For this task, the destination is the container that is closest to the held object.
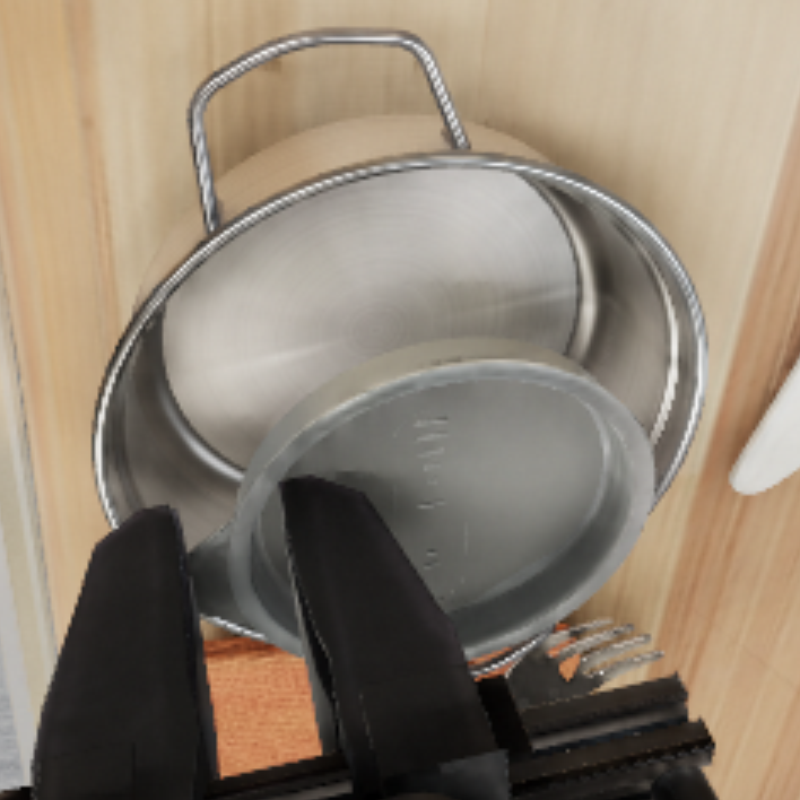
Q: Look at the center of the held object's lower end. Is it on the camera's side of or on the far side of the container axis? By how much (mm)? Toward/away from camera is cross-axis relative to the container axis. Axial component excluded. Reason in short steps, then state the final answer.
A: Leading end at (433, 492), container at (416, 440)
Gap along the axis ≈ 6.0 mm
Pushed straight in, it lands at (423, 465)
Its miss has a component of 26.2 px away from the camera
Scale that way ≈ 4.74 px/mm
Offset = 26.2 / 4.74 = 5.5 mm
Answer: far side, 5.5 mm
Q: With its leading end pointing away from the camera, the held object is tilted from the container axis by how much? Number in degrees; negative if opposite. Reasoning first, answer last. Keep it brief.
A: Leading end at (433, 492)
10 mm back along its center line: (451, 545)
If it were straight, that would be at (450, 542)
The difference has a component of 3.0 px away from the camera
At about 4.81 px/mm, that's 3.0 / 4.81 = 0.6 mm
Its back end leans asin(0.6 / 10) = 3° that way, so its leading end points towards the camera
Answer: -3
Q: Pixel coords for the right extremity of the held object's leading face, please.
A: (620, 425)
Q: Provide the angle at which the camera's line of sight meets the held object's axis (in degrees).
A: 50°
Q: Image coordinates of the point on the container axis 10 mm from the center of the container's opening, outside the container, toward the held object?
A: (432, 485)
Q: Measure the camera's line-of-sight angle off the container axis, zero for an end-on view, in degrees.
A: 43°
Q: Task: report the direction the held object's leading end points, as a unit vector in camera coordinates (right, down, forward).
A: [-0.20, -0.52, 0.83]
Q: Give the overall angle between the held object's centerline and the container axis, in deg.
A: 4°
